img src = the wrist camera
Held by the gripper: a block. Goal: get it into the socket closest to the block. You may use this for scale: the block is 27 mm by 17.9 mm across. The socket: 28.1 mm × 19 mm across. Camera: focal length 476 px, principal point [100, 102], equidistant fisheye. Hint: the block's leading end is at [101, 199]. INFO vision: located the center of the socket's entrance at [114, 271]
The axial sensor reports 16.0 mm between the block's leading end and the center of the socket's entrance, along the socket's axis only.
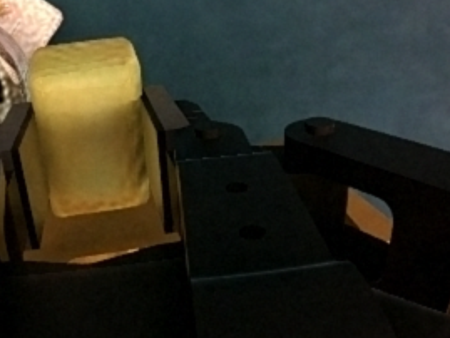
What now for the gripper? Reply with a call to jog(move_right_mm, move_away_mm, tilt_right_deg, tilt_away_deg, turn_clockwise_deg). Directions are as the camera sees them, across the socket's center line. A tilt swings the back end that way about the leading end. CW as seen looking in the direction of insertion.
jog(0.3, -11.8, 0, 10, -1)
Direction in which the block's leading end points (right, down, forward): [0.12, 0.91, 0.39]
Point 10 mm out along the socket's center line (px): [109, 239]
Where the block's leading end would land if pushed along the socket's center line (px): [109, 249]
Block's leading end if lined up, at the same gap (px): [106, 219]
